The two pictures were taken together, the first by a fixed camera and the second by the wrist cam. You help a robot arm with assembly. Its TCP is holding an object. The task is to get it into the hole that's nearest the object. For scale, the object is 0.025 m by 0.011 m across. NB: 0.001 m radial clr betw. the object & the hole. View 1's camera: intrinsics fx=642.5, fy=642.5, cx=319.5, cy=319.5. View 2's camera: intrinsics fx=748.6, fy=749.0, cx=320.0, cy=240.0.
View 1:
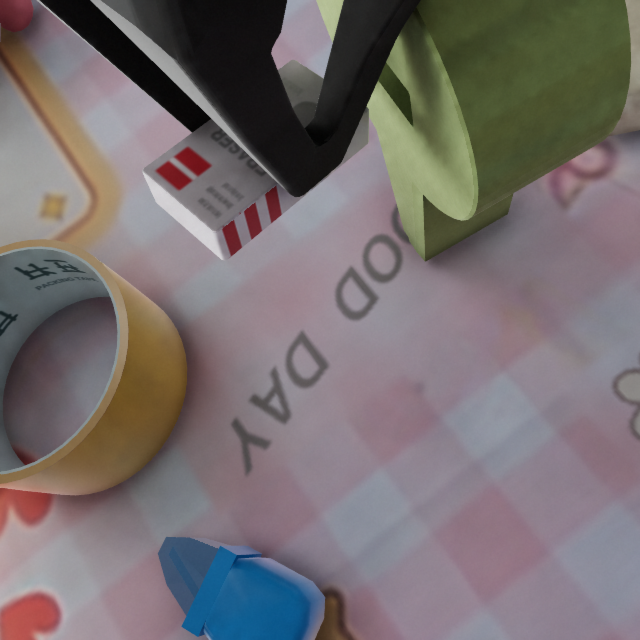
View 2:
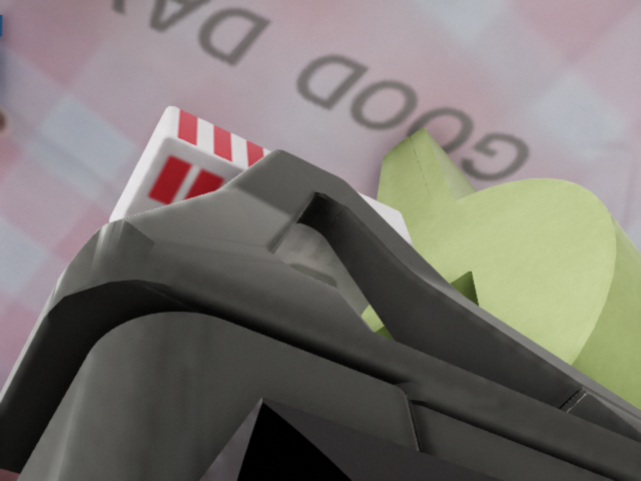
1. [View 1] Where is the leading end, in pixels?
(331, 99)

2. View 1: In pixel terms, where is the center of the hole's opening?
(382, 72)

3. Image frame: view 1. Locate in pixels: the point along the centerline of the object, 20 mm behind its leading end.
(270, 147)

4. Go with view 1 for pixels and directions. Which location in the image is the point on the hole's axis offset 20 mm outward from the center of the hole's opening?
(309, 115)

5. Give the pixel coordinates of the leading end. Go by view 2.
(371, 279)

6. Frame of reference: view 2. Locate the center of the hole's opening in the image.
(416, 325)

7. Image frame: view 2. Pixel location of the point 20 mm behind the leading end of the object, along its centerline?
(275, 239)

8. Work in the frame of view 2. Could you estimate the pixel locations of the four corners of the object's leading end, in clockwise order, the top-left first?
(402, 211), (416, 246), (339, 345), (331, 307)

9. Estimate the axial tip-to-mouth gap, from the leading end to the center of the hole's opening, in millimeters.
13.7

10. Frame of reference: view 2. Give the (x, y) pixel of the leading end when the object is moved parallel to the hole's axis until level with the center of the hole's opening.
(416, 327)

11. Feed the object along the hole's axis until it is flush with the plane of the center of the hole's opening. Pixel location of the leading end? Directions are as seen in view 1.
(382, 70)

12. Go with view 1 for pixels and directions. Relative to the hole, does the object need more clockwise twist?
Yes.

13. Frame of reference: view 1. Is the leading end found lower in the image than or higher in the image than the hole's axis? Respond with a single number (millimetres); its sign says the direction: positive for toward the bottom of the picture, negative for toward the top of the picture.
-0.5

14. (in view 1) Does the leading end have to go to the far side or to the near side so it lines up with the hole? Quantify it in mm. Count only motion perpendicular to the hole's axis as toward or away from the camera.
0.6 mm to the far side

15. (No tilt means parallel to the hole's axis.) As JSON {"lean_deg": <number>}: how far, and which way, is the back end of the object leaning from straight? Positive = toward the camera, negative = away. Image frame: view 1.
{"lean_deg": 21.0}

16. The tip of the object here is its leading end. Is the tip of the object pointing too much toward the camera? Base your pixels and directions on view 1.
No

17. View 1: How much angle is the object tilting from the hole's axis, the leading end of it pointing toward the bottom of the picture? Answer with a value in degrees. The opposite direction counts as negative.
-6.4

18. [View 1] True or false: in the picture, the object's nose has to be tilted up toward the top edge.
False
